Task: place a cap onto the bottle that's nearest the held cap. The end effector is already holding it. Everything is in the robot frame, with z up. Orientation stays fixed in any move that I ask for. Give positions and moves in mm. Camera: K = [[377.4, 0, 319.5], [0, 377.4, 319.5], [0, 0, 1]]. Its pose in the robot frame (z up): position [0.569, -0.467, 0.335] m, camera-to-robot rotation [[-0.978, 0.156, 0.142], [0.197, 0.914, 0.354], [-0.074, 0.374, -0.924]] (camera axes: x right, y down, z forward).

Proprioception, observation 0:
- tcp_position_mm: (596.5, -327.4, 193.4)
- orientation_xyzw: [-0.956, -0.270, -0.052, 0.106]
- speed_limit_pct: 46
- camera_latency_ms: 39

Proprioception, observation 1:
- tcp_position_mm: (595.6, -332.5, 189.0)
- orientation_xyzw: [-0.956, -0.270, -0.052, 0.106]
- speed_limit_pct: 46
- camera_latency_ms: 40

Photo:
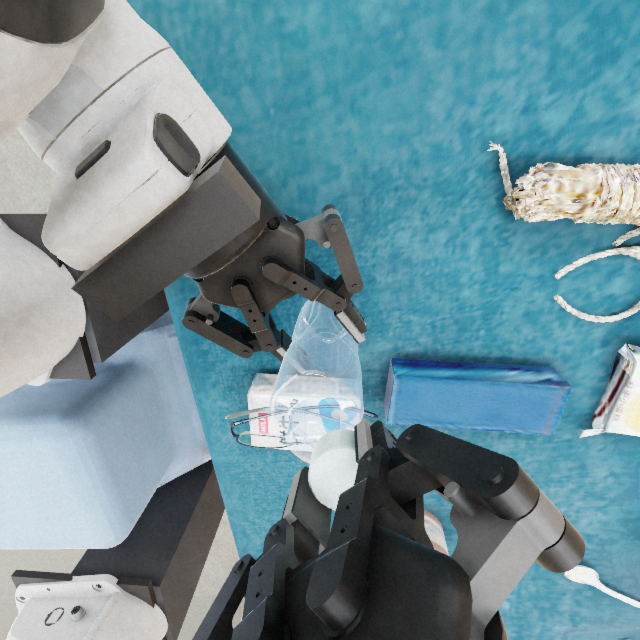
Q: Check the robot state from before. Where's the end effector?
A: (595.6, -332.5, 189.0)

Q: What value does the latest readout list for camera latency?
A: 40 ms

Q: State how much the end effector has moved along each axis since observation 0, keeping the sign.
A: (-0.9, -5.1, -4.4)

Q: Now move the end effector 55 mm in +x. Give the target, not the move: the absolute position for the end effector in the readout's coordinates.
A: (650.6, -332.5, 189.0)
